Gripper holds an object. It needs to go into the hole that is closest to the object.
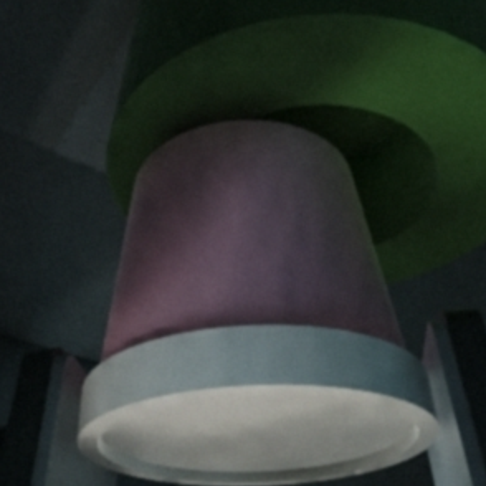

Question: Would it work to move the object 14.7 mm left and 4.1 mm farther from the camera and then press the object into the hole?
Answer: No. That move goes the wrong way. Swing the object's rear end 5° left, pivoting on its leading end. Shift the object 14.7 mm right and 4.1 mm farther from the camera. Then guide it straight in.

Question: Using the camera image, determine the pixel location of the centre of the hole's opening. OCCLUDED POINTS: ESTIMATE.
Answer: [313, 192]

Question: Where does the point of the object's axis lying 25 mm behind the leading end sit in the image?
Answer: [248, 305]

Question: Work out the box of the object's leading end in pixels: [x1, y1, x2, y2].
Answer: [134, 119, 351, 252]

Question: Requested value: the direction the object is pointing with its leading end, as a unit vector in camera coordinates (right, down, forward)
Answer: [-0.02, -0.82, 0.57]

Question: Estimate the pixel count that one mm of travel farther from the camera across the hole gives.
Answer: 2.9

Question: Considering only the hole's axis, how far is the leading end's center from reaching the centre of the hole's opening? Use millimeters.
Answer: 4.2 mm

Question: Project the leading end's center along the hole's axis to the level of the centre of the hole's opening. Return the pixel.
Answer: [243, 179]
